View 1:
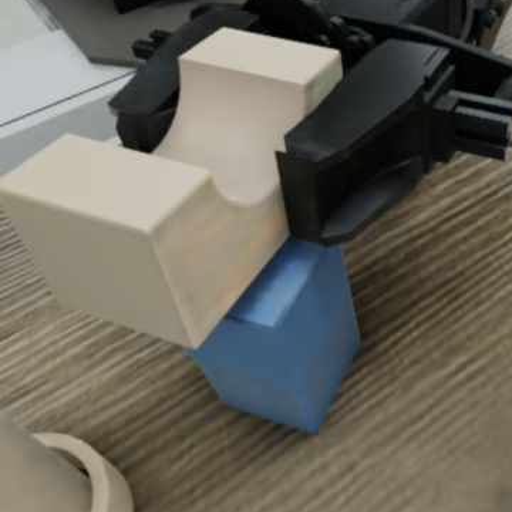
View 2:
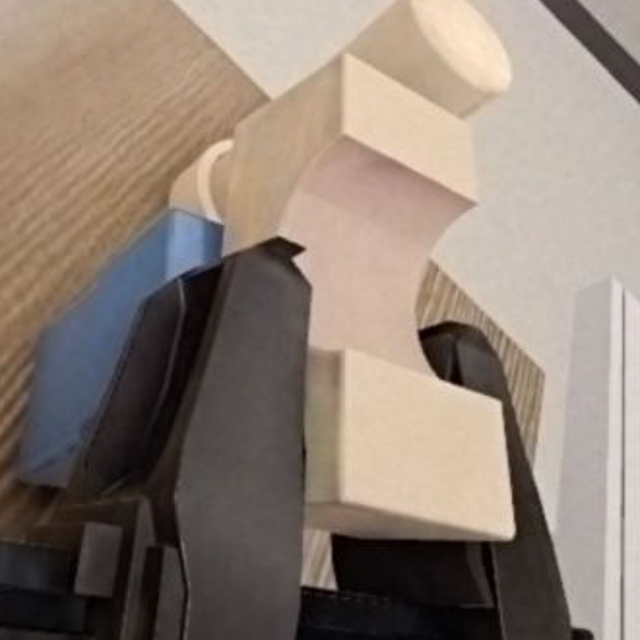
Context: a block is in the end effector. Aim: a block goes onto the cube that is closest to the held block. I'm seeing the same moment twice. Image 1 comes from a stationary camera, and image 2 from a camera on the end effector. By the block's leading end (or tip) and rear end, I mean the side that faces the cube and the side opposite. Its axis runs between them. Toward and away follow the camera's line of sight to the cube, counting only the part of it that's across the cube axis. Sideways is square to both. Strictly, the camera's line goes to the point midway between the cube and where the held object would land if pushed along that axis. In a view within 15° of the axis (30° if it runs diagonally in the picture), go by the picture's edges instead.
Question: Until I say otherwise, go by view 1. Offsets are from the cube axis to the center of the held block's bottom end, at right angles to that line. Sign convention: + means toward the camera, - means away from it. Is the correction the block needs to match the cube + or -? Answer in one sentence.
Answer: The correction is +.
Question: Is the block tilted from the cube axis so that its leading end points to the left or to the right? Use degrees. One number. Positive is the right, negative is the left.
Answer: -5
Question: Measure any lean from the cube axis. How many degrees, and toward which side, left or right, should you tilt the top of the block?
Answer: 5 degrees, left
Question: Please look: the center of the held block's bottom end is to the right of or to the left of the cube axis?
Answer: Left
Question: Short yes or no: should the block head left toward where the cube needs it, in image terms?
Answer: No
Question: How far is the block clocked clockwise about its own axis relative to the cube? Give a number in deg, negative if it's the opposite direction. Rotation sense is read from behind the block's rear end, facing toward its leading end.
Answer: 1
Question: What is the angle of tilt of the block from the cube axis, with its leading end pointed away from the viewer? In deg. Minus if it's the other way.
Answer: -7
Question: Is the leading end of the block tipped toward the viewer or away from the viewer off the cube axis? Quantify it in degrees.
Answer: Toward, 7°
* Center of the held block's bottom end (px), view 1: (224, 224)
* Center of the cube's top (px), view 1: (246, 257)
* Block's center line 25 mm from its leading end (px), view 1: (195, 123)
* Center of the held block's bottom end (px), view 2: (289, 314)
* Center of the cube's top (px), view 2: (242, 304)
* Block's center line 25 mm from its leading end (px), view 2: (404, 272)
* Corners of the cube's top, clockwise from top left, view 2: (168, 201), (304, 251), (319, 412), (160, 373)
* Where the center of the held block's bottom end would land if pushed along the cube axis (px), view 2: (267, 327)
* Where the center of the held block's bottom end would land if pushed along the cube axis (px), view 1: (232, 241)
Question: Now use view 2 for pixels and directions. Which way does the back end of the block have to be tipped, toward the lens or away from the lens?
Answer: Away from the lens
